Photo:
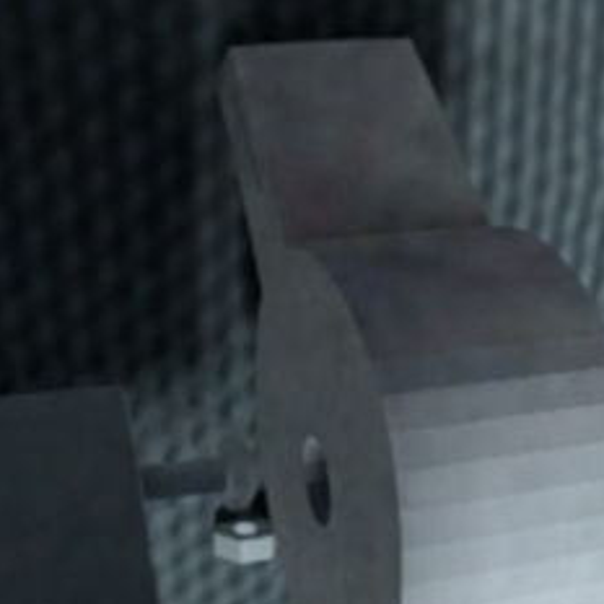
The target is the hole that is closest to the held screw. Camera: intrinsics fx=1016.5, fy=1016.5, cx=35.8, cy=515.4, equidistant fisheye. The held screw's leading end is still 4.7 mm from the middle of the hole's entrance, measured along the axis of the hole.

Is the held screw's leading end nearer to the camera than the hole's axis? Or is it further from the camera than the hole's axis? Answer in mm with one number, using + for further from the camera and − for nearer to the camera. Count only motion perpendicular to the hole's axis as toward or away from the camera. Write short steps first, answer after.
Leading end at [254, 469], hole at [316, 481]
Gap along the axis ≈ 4.7 mm
Pushed straight in, it lands at [304, 462]
Its miss has a component of 8.8 px further from the camera
Scale that way ≈ 3.03 px/mm
Offset = 8.8 / 3.03 = 2.9 mm
Answer: 2.9
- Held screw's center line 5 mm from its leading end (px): [198, 476]
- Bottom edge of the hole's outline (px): [323, 528]
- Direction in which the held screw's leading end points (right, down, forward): [0.99, -0.12, -0.01]
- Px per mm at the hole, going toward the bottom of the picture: 11.7
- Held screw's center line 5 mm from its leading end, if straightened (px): [198, 477]
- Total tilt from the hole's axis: 1 degree
